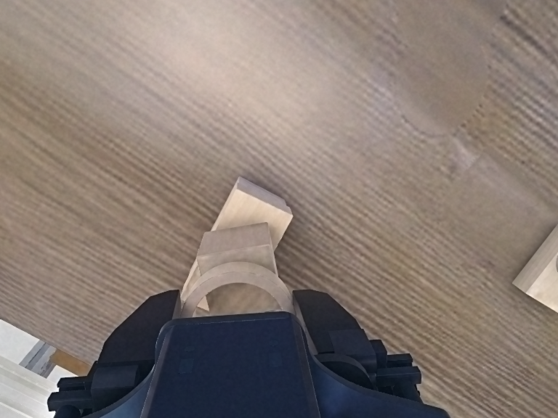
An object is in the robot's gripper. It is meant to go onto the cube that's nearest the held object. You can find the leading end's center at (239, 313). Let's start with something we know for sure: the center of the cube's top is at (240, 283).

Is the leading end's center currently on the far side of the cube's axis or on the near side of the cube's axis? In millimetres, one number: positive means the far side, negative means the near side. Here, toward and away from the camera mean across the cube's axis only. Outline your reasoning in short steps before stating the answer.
Leading end at (239, 313), cube at (240, 283)
Gap along the axis ≈ 7.1 mm
Pushed straight on, it lands at (240, 305)
Its miss has a component of 21.6 px to the far side
Scale that way ≈ 2.31 px/mm
Offset = 21.6 / 2.31 = 9.4 mm
Answer: 9.4
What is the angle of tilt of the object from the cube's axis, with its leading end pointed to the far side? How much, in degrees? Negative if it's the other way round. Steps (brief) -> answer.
If it were straight, the object would be seen about 28° from end-on
It's seen about 20° from end-on
Its back end leans 28 - 20 = 8° to the near side, so its leading end points to the far side
Answer: 8
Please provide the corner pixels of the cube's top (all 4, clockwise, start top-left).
(195, 256), (271, 243), (282, 309), (209, 322)
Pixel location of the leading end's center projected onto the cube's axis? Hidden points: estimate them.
(239, 291)
